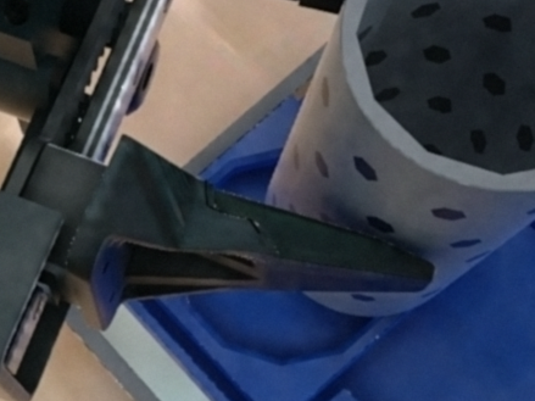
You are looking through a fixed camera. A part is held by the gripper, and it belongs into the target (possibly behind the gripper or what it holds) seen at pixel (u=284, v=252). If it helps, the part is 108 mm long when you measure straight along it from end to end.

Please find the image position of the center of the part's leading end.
(365, 218)
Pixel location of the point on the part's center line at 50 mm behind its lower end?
(413, 155)
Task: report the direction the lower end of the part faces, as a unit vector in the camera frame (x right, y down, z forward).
[0.06, 0.25, 0.97]
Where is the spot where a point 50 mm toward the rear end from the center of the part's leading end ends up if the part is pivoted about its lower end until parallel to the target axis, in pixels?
(385, 149)
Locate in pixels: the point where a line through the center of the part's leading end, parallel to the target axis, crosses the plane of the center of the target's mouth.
(363, 224)
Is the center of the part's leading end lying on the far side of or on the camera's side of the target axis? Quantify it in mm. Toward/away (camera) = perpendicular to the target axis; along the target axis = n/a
Far side, 12.6 mm
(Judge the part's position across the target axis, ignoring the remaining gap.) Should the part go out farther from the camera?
No
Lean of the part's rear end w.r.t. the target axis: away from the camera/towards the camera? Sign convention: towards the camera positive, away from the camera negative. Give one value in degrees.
0.4
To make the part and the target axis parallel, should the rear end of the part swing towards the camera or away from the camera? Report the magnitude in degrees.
Away, 0.4°
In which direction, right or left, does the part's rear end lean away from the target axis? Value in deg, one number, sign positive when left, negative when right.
-7.5
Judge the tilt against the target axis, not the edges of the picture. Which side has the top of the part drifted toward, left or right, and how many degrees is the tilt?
Right, 7.5°
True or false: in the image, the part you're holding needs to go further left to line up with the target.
True
